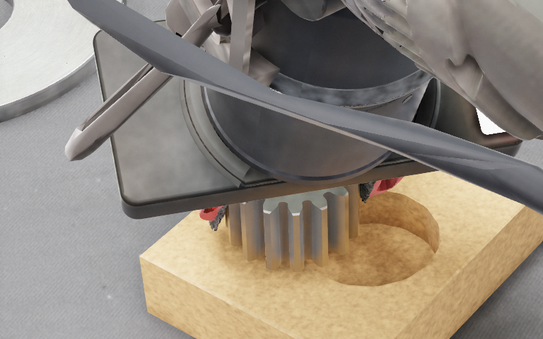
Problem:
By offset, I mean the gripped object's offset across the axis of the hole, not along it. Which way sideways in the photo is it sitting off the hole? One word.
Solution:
left
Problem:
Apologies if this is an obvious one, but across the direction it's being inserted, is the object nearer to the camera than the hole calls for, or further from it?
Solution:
nearer
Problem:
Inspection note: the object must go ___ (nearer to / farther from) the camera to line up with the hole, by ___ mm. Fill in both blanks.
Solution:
Farther from, 1.6 mm
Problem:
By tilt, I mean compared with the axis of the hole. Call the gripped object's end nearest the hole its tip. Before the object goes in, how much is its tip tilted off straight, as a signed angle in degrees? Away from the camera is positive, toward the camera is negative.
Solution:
+2.4°
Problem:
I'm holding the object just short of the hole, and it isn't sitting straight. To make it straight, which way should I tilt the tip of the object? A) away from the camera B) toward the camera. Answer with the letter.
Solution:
B
